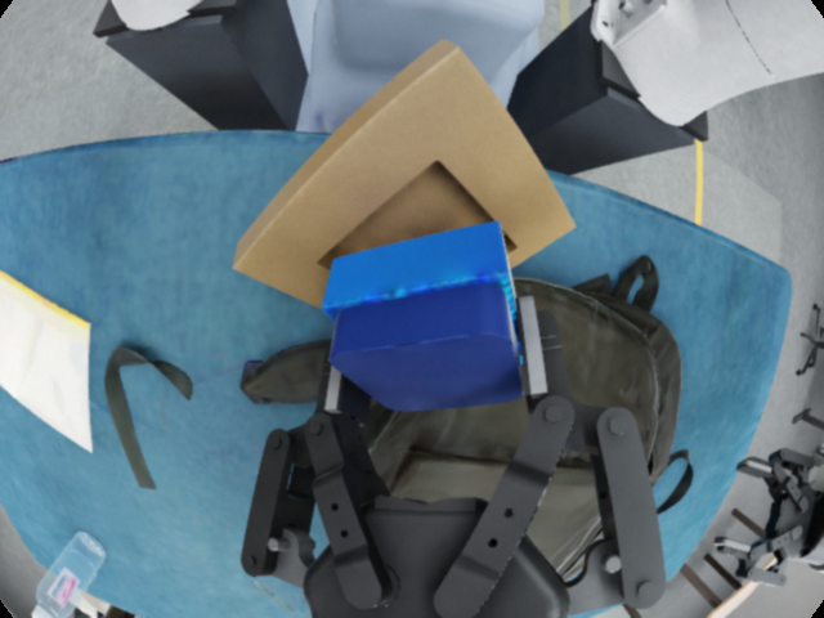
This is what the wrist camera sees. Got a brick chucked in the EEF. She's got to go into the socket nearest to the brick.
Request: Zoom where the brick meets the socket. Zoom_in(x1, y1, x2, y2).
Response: zoom_in(260, 70, 620, 430)
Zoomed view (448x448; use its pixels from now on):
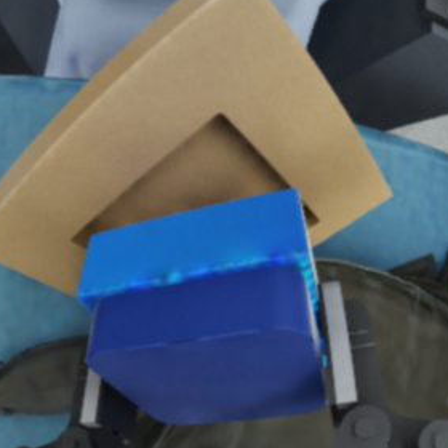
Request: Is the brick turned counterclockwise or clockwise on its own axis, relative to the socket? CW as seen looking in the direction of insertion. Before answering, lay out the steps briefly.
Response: Across its leading end, its midline runs from x=134, y=290 to x=313, y=258
Matched to the socket, that would run from x=151, y=305 to x=303, y=237
So it's rolled about 19° clockwise
So: clockwise
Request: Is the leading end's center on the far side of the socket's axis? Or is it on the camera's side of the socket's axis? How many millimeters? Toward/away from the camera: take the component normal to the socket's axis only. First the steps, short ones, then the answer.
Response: Leading end at x=219, y=274, socket at x=203, y=228
Gap along the axis ≈ 22.4 mm
Pushed straight in, it lands at x=204, y=228
Its miss has a component of 0.6 px away from the camera
Scale that way ≈ 1.88 px/mm
Offset = 0.6 / 1.88 = 0.3 mm
So: 0.3 mm to the far side
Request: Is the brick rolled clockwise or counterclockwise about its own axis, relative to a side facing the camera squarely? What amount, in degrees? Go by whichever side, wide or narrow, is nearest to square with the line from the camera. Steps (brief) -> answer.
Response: Across its leading end, its midline runs from x=134, y=290 to x=313, y=258
Square to the camera, that would run from x=126, y=274 to x=312, y=276
So it's rolled about 18° counterclockwise
So: 18° counterclockwise
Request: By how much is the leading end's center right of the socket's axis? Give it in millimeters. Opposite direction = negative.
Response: 0.6
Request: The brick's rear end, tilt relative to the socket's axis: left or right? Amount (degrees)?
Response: 14° left
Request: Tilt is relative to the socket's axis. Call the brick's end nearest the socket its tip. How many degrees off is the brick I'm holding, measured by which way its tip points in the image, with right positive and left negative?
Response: 14°
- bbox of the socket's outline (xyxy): [69, 111, 320, 305]
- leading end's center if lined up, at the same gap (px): x=217, y=274
